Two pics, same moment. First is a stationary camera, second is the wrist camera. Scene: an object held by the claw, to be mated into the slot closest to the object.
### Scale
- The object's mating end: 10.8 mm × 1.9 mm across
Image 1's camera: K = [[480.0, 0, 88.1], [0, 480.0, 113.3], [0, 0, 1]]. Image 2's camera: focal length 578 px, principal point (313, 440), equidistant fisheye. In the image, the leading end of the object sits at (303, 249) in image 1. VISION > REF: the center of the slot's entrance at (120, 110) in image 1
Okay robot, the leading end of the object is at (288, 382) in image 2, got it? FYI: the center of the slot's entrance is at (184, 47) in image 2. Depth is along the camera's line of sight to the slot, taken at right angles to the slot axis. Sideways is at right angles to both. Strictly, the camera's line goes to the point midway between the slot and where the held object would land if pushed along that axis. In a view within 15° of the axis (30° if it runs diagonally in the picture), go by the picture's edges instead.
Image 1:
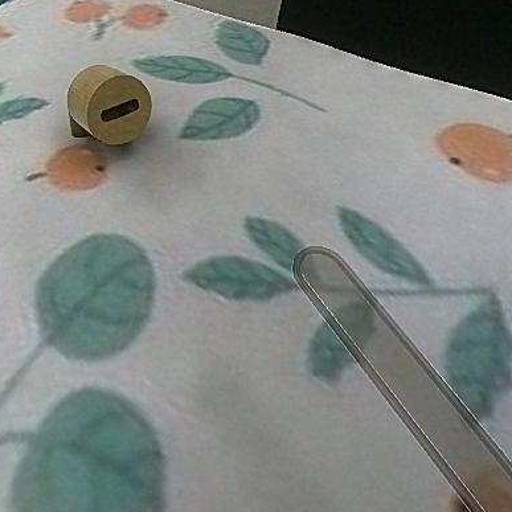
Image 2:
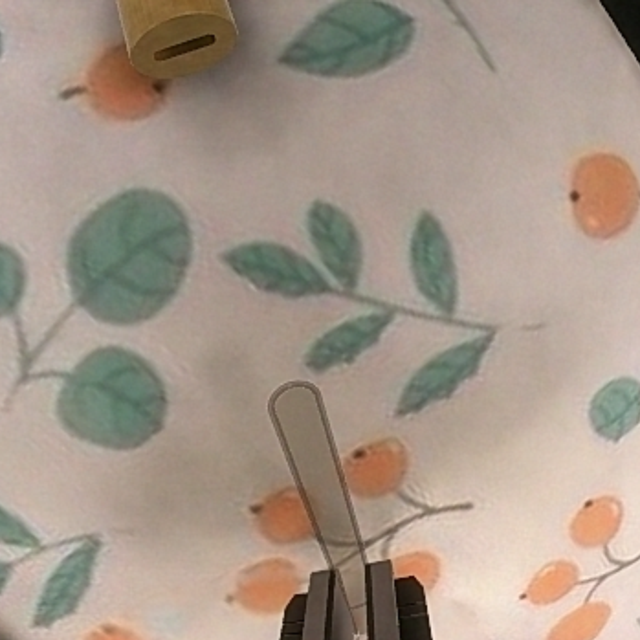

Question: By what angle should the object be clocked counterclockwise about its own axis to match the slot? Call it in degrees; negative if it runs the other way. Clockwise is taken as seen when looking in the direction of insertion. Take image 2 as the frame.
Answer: 6.7

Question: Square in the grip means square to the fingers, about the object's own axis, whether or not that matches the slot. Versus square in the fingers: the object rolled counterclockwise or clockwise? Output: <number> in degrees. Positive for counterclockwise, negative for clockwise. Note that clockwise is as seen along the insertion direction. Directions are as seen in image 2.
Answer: -15.4

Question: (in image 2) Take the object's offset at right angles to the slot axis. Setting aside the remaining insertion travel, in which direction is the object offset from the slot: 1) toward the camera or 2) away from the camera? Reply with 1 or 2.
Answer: 2

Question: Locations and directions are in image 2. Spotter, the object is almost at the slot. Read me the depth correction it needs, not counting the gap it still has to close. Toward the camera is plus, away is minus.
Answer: +7 mm

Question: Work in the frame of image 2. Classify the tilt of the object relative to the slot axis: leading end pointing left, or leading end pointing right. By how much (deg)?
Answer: left, 1.4°

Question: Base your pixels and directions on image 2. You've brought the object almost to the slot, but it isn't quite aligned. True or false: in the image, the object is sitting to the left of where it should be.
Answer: False

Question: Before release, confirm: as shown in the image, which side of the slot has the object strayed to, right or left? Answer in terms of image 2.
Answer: Right

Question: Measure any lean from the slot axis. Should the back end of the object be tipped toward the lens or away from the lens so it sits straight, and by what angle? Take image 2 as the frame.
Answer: Toward the lens, 33.1°

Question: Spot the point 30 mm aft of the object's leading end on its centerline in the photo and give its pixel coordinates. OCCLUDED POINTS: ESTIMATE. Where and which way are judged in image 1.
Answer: (441, 427)

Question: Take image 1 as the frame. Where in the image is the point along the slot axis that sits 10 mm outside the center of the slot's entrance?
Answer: (135, 119)

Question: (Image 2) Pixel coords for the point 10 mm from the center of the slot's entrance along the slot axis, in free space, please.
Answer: (195, 84)

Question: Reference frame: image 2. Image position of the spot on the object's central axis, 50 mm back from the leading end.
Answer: (343, 550)

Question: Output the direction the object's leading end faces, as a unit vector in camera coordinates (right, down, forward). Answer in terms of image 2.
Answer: [-0.24, -0.75, -0.61]

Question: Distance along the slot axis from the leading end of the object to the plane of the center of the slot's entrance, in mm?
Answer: 72 mm

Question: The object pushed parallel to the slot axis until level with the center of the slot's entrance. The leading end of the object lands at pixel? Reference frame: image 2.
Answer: (192, 63)

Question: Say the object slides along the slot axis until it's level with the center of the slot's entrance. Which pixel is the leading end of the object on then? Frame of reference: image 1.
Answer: (125, 129)

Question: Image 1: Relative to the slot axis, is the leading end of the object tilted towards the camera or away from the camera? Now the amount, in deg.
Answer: towards, 26.4°

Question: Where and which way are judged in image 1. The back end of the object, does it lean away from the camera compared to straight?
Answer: Yes
